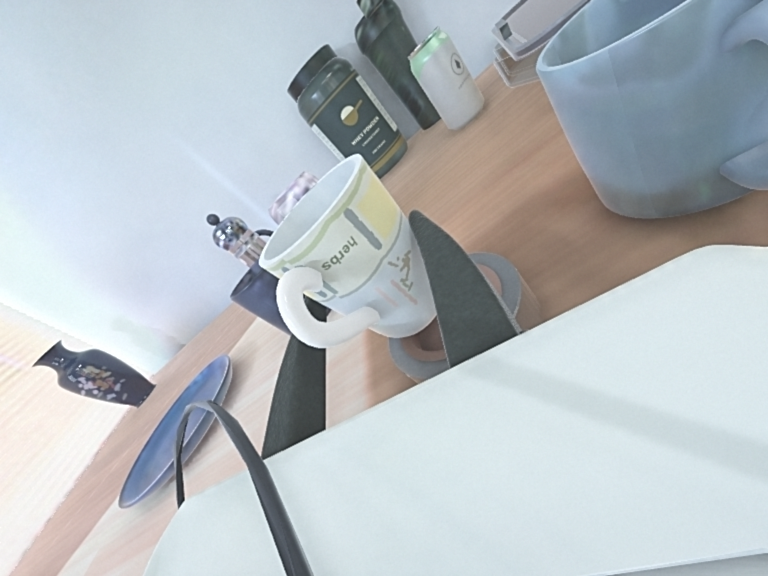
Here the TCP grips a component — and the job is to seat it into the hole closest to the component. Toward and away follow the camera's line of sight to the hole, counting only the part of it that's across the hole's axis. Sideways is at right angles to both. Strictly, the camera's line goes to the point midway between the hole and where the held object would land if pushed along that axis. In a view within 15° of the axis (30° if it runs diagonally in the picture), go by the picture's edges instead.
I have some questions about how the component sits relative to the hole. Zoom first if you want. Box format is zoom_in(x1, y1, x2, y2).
zoom_in(200, 90, 540, 430)
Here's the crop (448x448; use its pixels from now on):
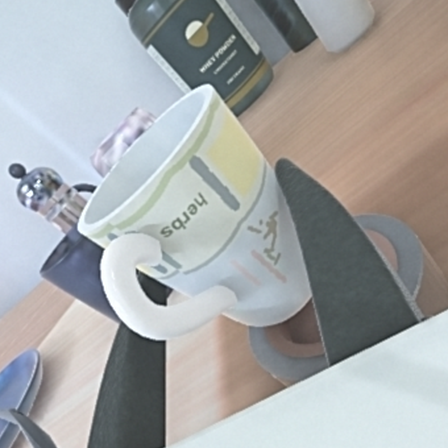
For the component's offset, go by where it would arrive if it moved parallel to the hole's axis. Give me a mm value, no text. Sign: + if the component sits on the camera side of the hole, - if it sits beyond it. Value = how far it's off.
-19.2
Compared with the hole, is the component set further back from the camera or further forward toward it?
Further back
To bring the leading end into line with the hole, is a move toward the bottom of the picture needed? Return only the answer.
no
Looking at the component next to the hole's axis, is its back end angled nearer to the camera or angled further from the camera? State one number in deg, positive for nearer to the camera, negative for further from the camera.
+4
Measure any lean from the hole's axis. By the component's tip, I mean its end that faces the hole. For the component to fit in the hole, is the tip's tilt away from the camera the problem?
Yes
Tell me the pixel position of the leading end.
(280, 284)
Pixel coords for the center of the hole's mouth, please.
(322, 287)
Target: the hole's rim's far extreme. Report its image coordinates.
(296, 264)
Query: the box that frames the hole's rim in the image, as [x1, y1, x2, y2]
[272, 238, 382, 344]
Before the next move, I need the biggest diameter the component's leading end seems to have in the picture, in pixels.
97
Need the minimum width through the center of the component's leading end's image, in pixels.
59
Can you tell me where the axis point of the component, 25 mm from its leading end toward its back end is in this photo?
(248, 254)
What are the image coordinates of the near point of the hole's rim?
(358, 319)
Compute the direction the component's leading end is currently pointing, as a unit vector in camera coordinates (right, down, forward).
[0.64, 0.57, 0.51]
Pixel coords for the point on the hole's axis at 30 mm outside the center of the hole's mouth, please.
(282, 246)
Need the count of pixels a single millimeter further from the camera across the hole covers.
1.4
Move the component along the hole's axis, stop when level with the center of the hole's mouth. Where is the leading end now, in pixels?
(286, 289)
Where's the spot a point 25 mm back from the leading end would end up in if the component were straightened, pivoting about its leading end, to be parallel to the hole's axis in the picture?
(247, 252)
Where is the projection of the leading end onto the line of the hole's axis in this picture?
(317, 282)
